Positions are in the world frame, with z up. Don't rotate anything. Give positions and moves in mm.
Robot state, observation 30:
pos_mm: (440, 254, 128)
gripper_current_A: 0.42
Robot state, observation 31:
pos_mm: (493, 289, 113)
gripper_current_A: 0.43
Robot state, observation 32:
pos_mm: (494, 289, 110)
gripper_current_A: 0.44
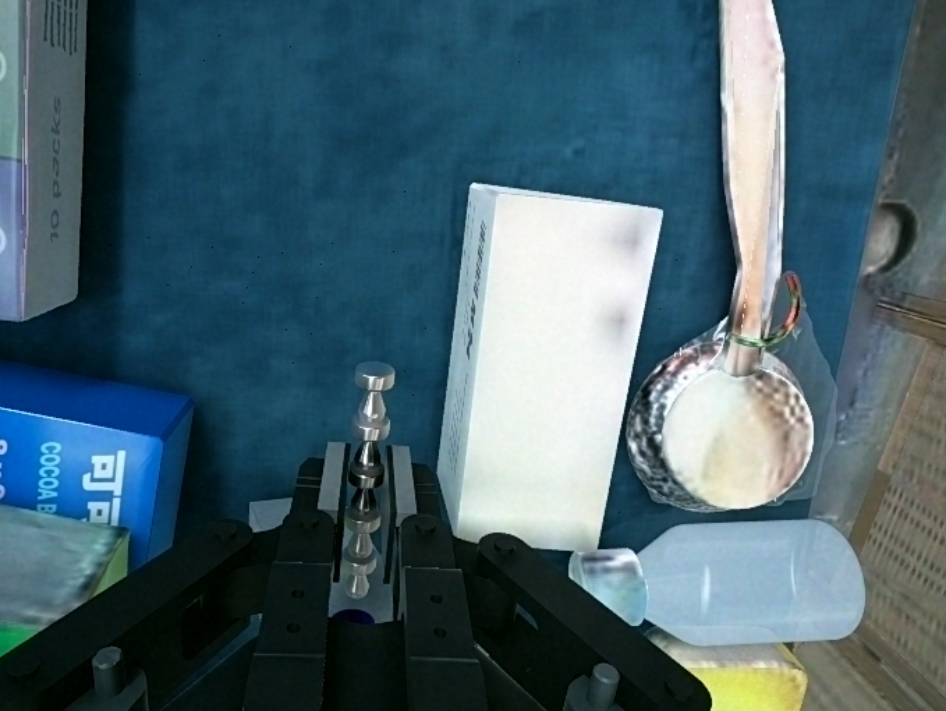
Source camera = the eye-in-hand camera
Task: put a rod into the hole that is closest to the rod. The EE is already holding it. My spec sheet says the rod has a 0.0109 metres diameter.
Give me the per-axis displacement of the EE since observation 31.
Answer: (1, 0, -3)
